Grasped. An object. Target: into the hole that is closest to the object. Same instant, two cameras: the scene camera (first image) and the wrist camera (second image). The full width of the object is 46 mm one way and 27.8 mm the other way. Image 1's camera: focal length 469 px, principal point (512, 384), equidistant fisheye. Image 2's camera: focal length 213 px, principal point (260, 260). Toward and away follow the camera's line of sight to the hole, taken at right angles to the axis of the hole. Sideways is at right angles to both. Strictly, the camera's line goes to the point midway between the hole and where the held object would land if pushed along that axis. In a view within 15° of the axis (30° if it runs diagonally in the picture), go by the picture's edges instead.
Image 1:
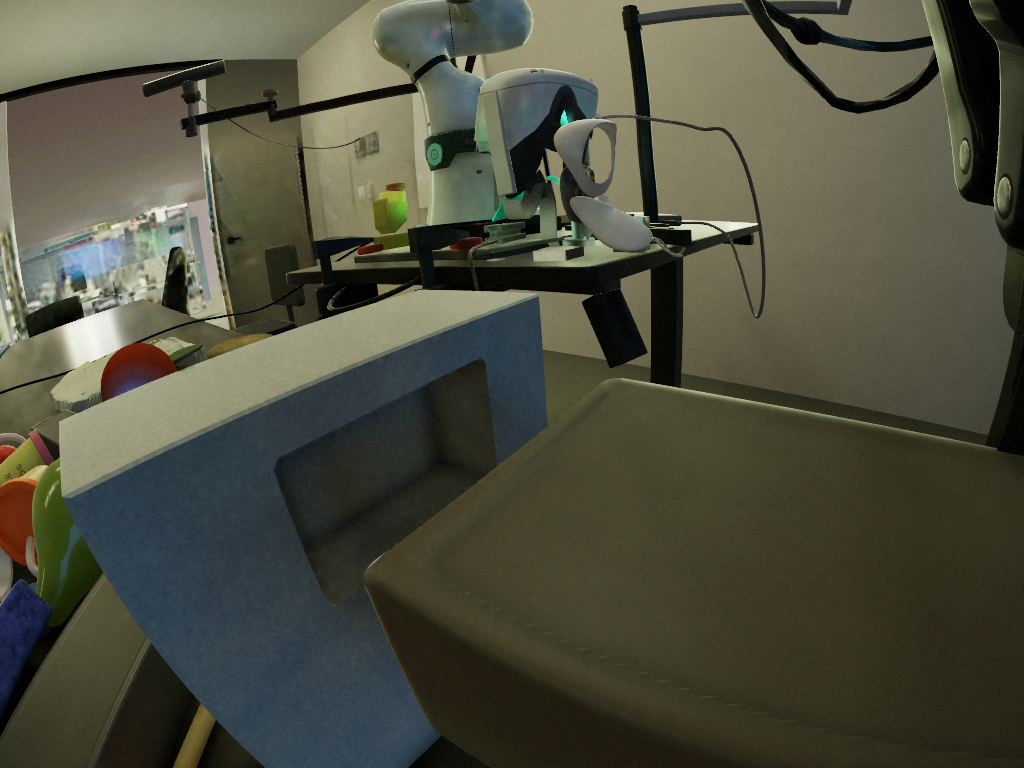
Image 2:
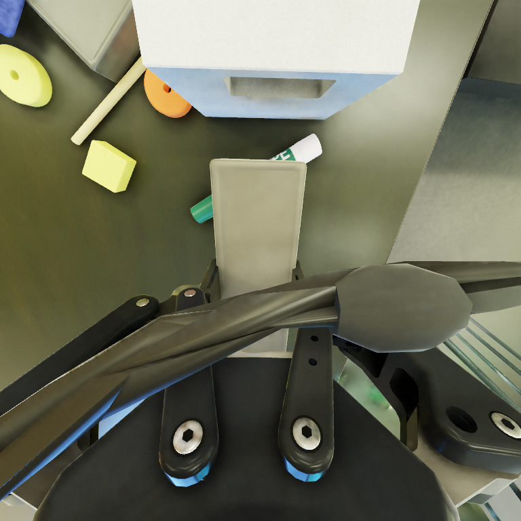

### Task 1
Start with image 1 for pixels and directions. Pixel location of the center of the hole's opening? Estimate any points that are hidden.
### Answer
(410, 475)
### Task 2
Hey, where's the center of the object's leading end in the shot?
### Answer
(523, 538)
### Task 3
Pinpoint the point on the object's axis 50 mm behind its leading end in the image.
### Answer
(929, 657)
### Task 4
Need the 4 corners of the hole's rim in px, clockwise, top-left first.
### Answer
(270, 461), (484, 355), (499, 481), (331, 610)
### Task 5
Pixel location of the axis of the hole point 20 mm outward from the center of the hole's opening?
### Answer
(498, 509)
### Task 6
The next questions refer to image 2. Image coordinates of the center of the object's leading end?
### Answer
(258, 159)
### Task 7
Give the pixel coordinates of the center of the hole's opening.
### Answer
(277, 89)
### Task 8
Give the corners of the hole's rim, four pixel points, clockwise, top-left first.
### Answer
(222, 76), (337, 79), (319, 98), (230, 96)
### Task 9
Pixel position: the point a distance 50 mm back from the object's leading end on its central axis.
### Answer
(256, 248)
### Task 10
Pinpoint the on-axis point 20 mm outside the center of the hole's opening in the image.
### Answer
(275, 136)
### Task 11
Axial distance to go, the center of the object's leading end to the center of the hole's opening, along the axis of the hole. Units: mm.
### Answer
31.1 mm
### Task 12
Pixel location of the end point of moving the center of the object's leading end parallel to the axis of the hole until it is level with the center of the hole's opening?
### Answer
(259, 85)
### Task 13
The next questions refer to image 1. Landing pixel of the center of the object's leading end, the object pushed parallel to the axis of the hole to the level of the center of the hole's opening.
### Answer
(368, 473)
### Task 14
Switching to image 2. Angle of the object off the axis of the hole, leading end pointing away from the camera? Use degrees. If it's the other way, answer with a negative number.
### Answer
-1
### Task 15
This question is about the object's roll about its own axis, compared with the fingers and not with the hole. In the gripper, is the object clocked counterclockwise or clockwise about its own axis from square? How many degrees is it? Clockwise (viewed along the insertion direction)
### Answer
counterclockwise, 1 degree
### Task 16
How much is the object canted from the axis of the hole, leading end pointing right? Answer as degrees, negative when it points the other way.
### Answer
1
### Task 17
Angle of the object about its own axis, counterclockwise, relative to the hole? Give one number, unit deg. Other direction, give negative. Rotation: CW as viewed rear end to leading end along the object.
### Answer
1
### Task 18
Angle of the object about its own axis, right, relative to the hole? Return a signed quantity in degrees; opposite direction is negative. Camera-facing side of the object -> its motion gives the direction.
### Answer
-1
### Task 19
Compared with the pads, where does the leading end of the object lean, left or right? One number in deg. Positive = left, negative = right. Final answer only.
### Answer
0
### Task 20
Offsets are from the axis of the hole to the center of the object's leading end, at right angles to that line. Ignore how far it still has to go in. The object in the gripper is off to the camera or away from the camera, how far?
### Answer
To the camera, 5.4 mm.
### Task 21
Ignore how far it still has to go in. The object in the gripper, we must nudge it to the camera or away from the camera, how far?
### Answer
Away from the camera, 5.4 mm.
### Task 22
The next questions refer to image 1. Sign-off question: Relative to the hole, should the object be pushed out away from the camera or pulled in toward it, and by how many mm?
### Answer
Out away from the camera, 9.6 mm
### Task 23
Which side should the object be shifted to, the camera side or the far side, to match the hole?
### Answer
The far side, 9.6 mm.
